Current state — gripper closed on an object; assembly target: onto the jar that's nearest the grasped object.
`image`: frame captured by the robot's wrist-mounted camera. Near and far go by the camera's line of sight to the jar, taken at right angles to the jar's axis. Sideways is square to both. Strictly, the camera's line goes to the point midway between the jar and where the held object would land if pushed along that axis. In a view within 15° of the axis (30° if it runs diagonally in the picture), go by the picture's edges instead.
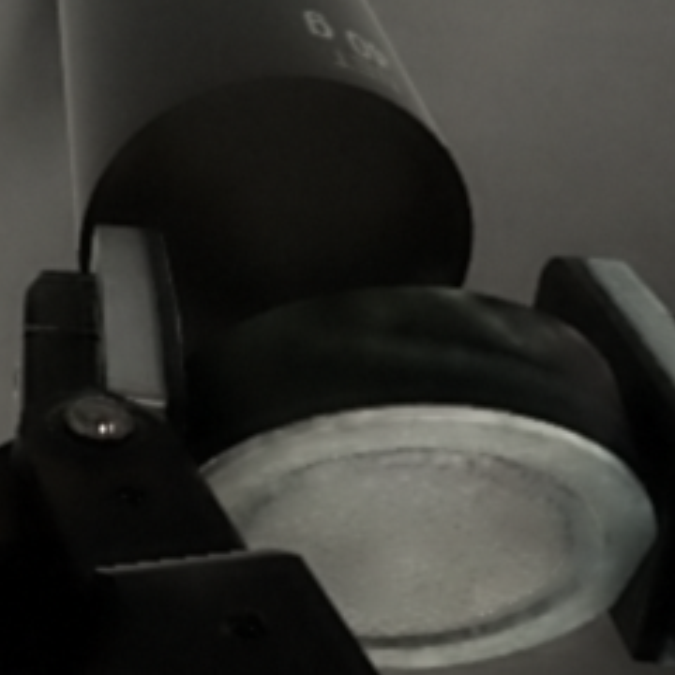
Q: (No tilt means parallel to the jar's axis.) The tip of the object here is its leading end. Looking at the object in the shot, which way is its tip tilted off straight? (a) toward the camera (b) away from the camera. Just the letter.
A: a
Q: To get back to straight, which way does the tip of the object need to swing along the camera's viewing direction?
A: Away from the camera
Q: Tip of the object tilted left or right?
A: Right
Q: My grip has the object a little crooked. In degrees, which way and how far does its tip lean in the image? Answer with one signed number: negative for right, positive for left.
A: -7°
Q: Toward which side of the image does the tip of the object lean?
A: Right
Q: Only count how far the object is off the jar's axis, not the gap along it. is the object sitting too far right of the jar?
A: yes
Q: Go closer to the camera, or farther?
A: Closer.
